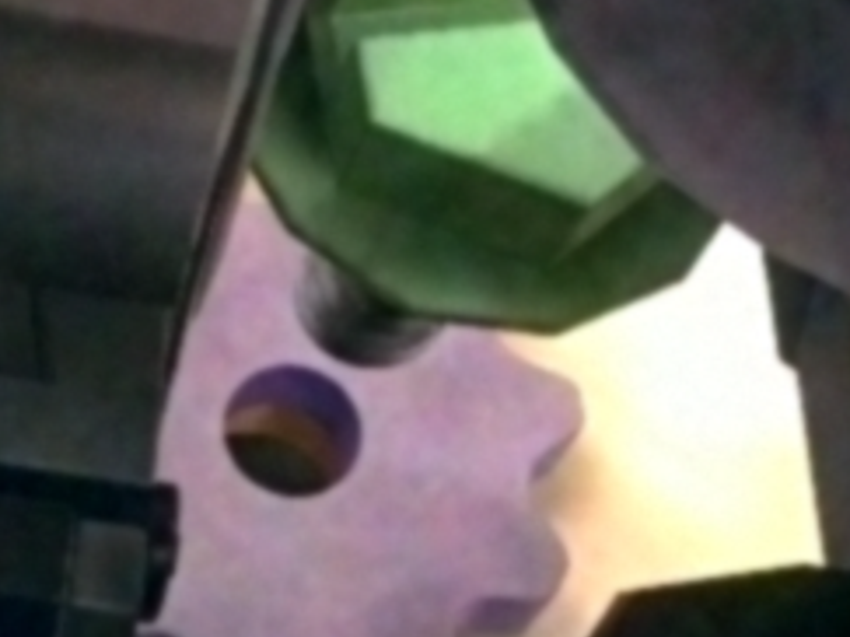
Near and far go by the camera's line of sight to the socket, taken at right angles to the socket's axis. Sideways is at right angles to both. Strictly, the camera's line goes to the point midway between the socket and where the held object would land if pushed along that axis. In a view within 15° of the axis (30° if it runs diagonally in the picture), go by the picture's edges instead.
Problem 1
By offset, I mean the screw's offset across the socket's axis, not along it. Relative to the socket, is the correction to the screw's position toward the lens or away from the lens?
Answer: Away from the lens
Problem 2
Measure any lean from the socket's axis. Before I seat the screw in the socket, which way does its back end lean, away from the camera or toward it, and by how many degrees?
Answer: Toward the camera, by 6 degrees.
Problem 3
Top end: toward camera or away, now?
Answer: toward
